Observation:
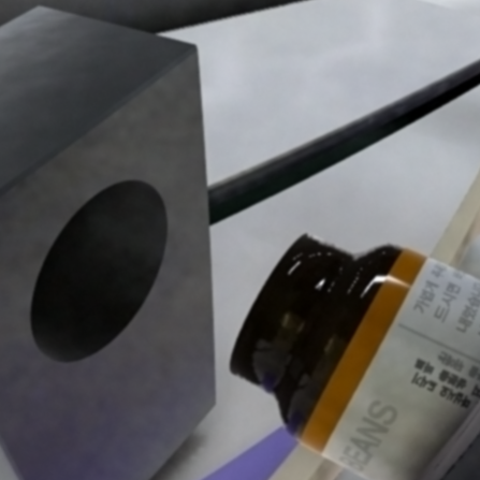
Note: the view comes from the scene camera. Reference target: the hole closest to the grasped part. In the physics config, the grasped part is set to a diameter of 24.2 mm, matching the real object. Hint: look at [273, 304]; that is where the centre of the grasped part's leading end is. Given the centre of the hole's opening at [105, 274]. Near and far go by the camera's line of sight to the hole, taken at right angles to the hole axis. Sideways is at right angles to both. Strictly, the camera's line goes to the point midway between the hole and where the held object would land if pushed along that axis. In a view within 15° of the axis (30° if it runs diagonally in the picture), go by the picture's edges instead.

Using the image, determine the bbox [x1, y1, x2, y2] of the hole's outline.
[30, 180, 167, 362]
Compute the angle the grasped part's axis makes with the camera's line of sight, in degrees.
78 degrees
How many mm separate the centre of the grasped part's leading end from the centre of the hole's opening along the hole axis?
23.4 mm
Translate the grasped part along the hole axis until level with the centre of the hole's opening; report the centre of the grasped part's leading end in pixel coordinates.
[118, 232]
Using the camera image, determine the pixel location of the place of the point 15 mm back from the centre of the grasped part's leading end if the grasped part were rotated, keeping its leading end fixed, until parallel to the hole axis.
[392, 355]
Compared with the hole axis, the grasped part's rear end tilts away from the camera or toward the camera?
away
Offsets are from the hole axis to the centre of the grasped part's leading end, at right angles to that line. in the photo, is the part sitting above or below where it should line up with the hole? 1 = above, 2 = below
1
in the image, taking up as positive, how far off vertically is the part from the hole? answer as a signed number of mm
+5.8 mm
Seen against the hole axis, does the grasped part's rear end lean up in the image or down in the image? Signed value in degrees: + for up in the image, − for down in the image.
-3
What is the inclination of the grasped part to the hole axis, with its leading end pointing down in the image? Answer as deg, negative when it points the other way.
-3
